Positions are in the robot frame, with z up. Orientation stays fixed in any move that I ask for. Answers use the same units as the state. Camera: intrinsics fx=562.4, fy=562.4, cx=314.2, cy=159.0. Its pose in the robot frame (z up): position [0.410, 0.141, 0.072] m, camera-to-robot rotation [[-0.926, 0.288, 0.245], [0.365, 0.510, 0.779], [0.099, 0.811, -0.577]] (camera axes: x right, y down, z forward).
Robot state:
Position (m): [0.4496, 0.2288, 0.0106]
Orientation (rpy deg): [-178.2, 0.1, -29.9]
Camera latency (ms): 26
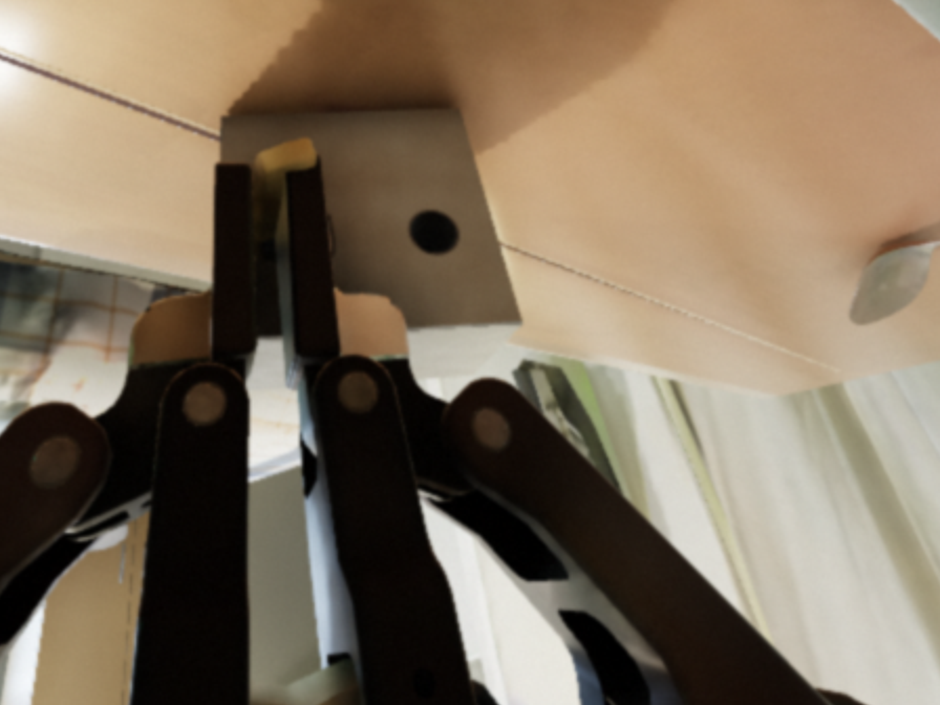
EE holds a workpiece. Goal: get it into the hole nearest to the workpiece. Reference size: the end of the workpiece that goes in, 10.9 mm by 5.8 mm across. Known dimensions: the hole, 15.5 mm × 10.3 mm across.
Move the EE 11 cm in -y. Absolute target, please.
[0.4496, 0.1188, 0.0106]
